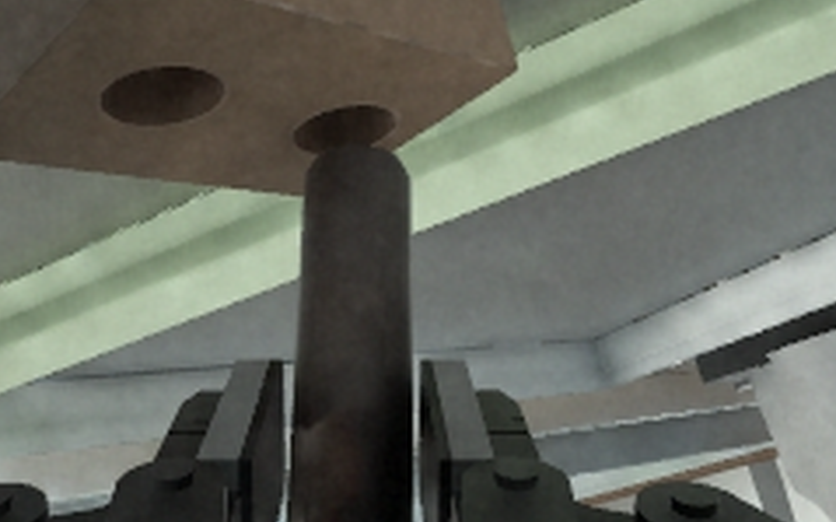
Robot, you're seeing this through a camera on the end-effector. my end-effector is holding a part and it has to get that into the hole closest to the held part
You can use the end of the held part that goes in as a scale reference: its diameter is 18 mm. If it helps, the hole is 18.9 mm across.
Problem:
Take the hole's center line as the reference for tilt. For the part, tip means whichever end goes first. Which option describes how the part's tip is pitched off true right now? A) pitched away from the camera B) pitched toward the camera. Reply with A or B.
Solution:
A

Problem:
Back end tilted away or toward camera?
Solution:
toward

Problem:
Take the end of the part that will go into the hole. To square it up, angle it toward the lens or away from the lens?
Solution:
Toward the lens

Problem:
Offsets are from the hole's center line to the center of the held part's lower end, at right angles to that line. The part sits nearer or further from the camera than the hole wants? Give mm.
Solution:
Nearer, 8.9 mm.

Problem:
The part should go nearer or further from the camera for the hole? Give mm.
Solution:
Further, 8.9 mm.

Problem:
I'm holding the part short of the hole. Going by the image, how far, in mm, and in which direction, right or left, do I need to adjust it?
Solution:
1.0 mm, left

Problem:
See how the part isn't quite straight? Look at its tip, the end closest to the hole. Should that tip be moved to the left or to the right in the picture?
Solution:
Left
